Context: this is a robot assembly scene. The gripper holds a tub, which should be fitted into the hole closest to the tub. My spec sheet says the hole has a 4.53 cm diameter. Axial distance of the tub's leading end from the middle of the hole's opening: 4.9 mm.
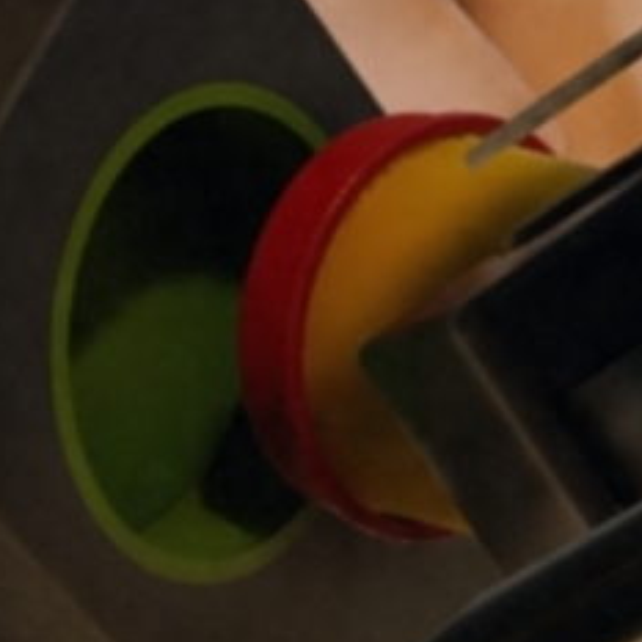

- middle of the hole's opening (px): [223, 335]
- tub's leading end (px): [388, 314]
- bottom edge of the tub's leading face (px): [353, 513]
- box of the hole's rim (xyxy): [68, 106, 364, 561]
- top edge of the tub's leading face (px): [423, 111]
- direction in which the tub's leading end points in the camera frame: [-0.69, -0.23, 0.68]
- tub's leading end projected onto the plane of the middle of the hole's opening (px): [350, 311]

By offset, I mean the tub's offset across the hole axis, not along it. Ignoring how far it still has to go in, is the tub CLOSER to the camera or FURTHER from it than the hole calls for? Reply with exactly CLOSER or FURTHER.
FURTHER

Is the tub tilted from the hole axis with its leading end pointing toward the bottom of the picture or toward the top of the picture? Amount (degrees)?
6 degrees up

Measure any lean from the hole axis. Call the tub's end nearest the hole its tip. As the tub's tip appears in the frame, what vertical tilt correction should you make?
Tip tilted down

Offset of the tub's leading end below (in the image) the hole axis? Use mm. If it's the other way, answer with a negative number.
-3.7

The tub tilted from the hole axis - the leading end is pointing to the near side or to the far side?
far side

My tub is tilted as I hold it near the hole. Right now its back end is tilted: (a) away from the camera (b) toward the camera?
b
